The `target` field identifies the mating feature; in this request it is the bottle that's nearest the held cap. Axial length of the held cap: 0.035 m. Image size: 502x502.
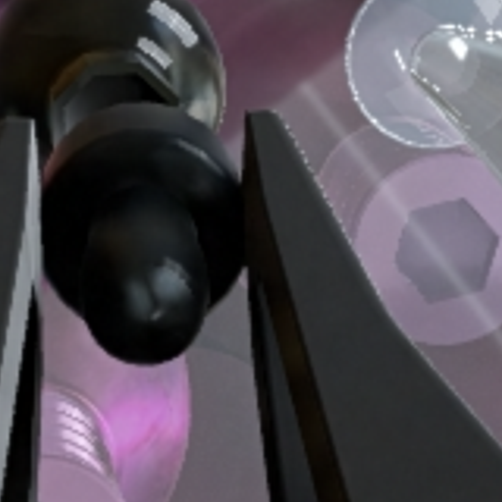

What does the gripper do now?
Swing the held cap's tail end 5° to the right and 4° toward the top of the picture, pivoting on its leading end. Shift the held cap 2.2 mm toward the top of the picture. Then guide it straight on.
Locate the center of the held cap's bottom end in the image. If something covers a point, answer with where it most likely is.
(140, 198)
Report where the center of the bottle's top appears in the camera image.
(116, 126)
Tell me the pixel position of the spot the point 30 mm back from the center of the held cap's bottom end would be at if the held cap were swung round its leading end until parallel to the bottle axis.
(173, 280)
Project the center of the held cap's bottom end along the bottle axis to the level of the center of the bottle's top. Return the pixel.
(118, 143)
